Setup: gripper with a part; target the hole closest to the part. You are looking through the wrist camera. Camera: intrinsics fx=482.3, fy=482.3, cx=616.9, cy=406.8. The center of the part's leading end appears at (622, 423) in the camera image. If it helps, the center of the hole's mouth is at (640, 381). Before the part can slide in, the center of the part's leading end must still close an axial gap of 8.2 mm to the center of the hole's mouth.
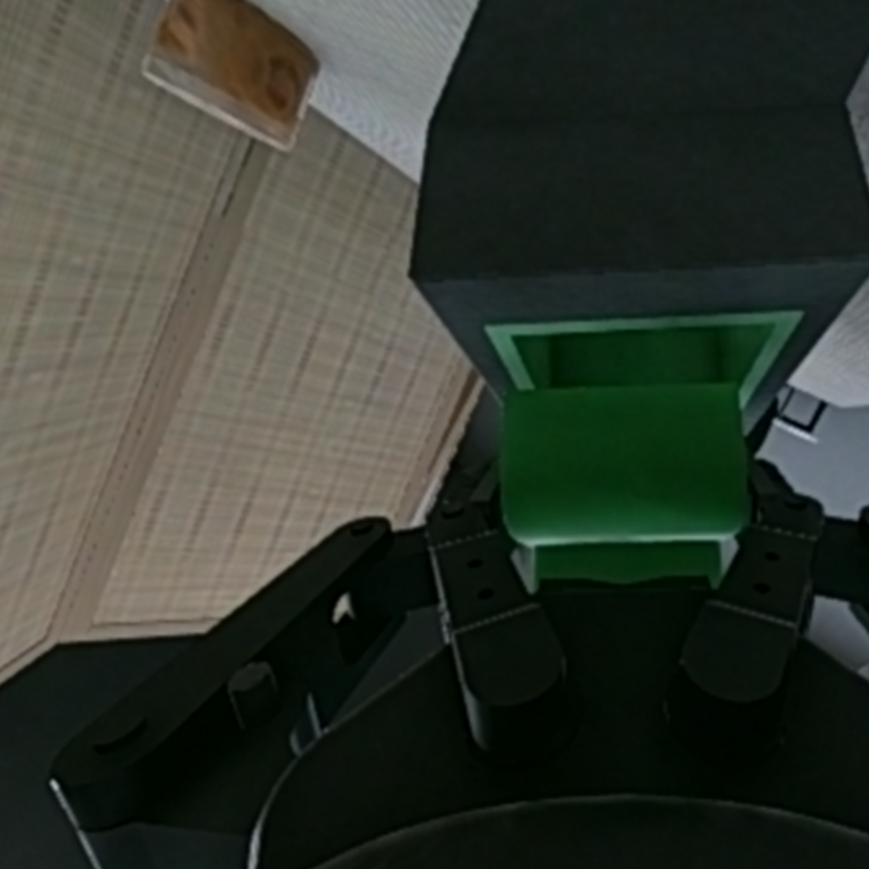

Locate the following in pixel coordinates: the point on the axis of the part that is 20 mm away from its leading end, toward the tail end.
(623, 484)
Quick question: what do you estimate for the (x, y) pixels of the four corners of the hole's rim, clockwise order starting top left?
(507, 335), (778, 322), (727, 411), (550, 419)
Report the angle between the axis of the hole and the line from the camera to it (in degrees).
67.2
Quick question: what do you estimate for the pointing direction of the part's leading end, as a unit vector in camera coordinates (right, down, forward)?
[-0.02, -0.94, 0.35]
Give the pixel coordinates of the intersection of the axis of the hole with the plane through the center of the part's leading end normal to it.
(641, 406)
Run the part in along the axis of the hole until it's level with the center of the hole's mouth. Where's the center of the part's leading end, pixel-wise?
(621, 400)
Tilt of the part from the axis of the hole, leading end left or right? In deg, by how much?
0.9 deg right
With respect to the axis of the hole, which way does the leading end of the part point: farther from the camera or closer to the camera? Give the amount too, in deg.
0.6 deg farther
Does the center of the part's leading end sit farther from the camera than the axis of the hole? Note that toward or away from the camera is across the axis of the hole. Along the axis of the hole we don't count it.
Yes
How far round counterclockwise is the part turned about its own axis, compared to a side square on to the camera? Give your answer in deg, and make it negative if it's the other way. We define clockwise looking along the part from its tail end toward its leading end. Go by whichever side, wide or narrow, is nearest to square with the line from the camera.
0.8
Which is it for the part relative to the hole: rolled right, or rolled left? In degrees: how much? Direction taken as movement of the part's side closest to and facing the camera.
0.3 deg left
